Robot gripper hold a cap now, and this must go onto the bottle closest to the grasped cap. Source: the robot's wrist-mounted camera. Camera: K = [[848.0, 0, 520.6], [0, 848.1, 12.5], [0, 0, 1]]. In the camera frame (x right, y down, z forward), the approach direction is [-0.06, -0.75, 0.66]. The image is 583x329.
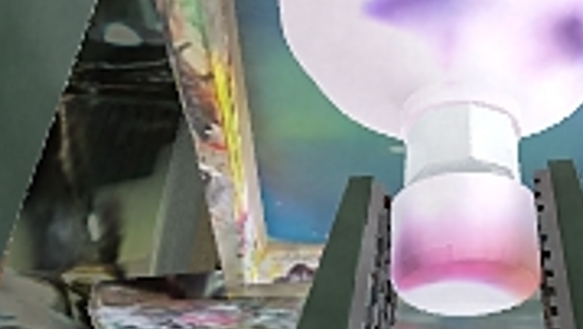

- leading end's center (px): [464, 208]
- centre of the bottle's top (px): [463, 188]
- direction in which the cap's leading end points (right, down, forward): [-0.08, -0.74, 0.66]

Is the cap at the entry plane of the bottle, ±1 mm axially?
no
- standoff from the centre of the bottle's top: 5.4 mm
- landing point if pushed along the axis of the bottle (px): [464, 183]

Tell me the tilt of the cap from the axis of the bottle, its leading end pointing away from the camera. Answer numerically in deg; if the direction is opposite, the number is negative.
0
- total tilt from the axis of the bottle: 1°
